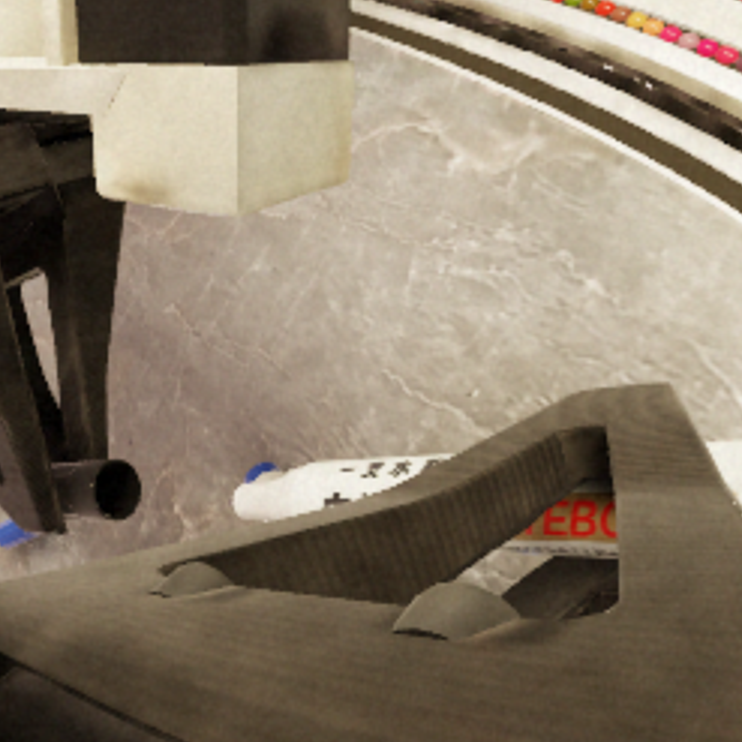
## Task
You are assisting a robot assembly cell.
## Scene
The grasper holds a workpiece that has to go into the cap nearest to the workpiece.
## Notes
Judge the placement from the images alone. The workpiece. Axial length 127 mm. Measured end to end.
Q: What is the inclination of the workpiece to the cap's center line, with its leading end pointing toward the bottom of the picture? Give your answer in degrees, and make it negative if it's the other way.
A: 0
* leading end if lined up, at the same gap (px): (220,488)
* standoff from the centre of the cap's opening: 32.3 mm
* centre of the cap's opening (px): (117,490)
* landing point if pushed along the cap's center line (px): (127,501)
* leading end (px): (230,501)
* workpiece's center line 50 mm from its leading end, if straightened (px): (466,499)
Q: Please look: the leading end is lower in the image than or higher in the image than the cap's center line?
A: lower
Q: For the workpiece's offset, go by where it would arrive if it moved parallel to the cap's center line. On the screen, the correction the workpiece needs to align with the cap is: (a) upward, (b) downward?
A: (a) upward
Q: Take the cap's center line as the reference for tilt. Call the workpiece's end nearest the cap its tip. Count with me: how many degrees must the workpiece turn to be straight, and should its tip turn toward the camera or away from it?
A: 7 degrees, toward the camera.
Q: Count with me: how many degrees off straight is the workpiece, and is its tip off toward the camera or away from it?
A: 7 degrees, away from the camera.
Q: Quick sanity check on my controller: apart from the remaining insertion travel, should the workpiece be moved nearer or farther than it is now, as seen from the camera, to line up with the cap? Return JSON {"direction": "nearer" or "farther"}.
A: {"direction": "nearer"}
